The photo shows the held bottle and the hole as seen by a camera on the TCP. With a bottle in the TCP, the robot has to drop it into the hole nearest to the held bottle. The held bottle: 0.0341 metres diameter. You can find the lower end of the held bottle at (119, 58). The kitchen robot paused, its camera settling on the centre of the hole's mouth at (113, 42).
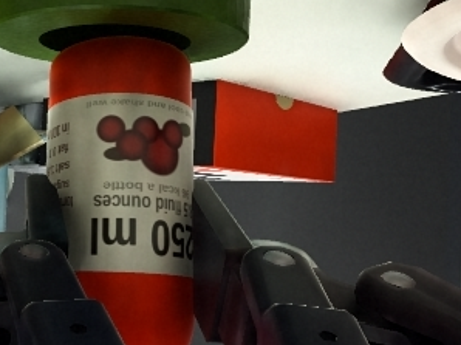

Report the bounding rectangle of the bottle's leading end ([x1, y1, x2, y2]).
[54, 31, 186, 79]

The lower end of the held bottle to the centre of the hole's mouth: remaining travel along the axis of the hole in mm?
2.9 mm

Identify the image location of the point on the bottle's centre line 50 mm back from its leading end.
(117, 264)

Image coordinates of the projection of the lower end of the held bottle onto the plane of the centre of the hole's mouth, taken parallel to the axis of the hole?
(120, 46)

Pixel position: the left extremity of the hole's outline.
(38, 41)

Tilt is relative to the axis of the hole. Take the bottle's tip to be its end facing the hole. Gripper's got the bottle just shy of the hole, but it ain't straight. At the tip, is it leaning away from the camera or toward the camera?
Away

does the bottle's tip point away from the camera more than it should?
yes

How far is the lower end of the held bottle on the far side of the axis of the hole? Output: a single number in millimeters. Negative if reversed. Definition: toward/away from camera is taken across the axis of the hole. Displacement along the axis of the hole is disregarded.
3.4

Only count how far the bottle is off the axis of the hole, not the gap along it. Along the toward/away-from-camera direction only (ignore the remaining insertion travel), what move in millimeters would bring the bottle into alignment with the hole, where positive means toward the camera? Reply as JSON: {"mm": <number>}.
{"mm": 3.4}

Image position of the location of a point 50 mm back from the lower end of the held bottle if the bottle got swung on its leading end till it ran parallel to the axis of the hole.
(108, 263)
